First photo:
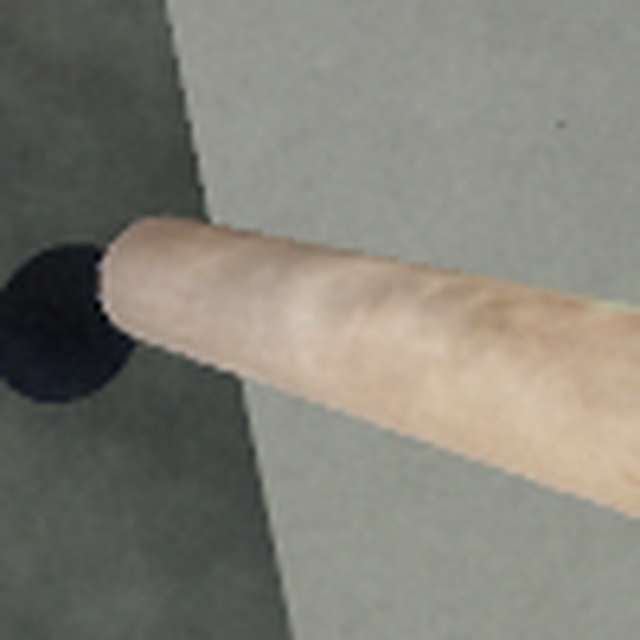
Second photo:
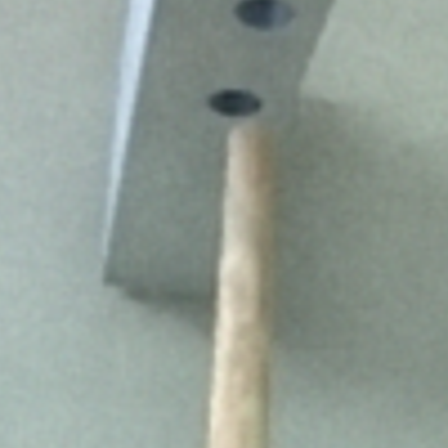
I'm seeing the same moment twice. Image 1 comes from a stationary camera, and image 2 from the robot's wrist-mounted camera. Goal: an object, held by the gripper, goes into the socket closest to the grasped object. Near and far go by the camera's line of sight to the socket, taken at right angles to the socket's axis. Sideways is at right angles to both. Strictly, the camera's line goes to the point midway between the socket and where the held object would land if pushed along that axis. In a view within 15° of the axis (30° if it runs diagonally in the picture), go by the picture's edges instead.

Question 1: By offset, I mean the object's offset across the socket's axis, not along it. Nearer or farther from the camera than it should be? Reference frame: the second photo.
nearer
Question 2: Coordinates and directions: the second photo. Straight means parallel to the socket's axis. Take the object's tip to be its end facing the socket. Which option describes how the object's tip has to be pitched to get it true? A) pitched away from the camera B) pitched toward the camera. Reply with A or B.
B
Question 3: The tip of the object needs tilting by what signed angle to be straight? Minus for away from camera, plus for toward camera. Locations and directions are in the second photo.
+5.9°
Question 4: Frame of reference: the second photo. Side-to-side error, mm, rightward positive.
1.9 mm
